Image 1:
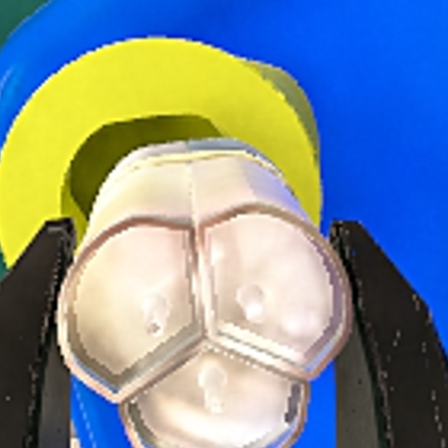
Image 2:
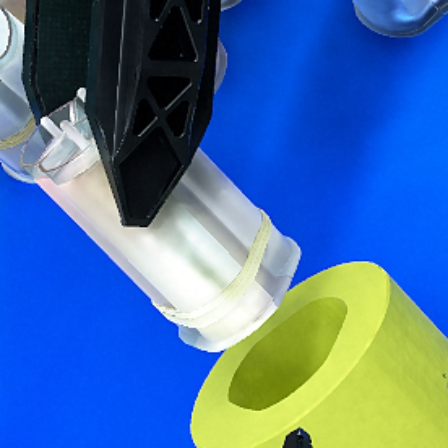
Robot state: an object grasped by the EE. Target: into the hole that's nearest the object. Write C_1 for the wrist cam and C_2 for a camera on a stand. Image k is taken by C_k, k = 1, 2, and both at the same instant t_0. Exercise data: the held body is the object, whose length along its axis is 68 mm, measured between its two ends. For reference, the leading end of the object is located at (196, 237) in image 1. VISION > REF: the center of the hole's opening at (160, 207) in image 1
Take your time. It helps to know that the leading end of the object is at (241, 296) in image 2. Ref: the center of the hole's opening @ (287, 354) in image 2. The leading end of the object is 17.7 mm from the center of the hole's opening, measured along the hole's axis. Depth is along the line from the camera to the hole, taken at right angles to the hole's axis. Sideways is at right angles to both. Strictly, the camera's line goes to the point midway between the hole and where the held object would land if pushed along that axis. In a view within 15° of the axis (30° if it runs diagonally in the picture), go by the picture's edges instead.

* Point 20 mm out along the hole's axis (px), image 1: (166, 225)
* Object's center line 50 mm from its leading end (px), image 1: (204, 308)
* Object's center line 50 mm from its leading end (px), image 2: (112, 162)
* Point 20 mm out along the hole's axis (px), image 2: (236, 302)
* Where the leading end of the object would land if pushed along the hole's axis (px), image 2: (286, 342)
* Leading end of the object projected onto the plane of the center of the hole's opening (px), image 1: (188, 220)

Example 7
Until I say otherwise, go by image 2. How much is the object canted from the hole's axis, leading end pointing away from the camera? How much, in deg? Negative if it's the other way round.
4

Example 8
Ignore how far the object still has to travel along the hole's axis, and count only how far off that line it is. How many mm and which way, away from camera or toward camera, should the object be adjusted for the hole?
6 mm toward the camera.

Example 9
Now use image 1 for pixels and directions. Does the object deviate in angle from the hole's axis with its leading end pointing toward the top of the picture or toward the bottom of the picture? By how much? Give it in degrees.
Down, 1°

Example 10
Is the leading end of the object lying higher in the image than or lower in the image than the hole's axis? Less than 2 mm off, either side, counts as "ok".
Lower
